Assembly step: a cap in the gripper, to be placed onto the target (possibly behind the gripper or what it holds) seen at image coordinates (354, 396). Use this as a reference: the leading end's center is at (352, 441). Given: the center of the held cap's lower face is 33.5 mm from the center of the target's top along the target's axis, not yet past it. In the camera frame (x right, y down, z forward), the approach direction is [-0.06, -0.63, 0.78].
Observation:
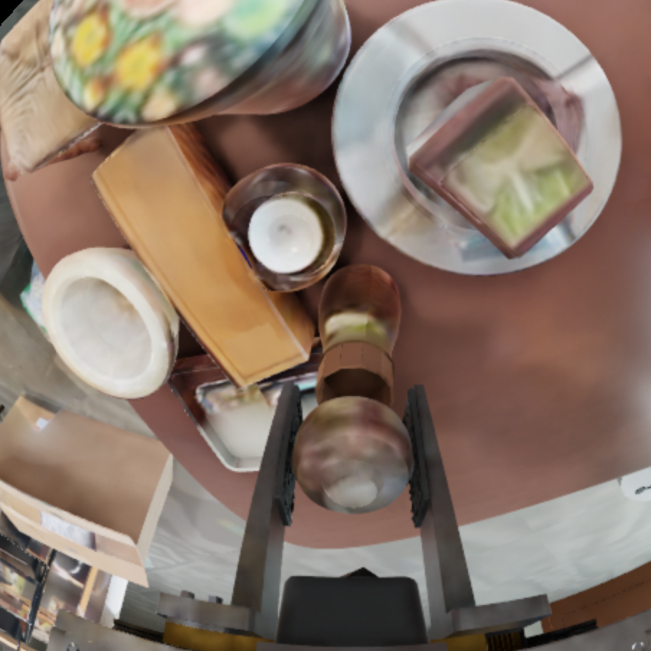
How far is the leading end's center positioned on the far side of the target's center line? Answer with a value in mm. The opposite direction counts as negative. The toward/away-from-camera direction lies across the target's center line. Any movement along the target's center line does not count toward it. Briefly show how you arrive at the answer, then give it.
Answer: Leading end at (352, 441), target at (354, 396)
Gap along the axis ≈ 33.5 mm
Pushed straight on, it lands at (355, 383)
Its miss has a component of 13.0 px toward the camera
Scale that way ≈ 1.65 px/mm
Offset = 13.0 / 1.65 = 7.9 mm
Answer: -7.9
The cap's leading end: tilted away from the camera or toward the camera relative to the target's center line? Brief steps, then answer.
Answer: If it were straight, the cap would be seen about 50° from end-on
It's seen about 39° from end-on
Its tail end leans 50 - 39 = 11° toward the camera, so its leading end points away from the camera
Answer: Away
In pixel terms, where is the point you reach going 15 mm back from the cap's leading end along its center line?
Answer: (352, 468)
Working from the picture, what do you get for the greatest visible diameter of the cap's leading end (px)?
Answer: 108
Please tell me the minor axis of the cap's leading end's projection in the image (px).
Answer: 84
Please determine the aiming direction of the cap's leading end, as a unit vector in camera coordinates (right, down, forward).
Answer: [-0.10, -0.46, 0.88]
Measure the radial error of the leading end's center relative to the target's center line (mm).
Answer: 7.8
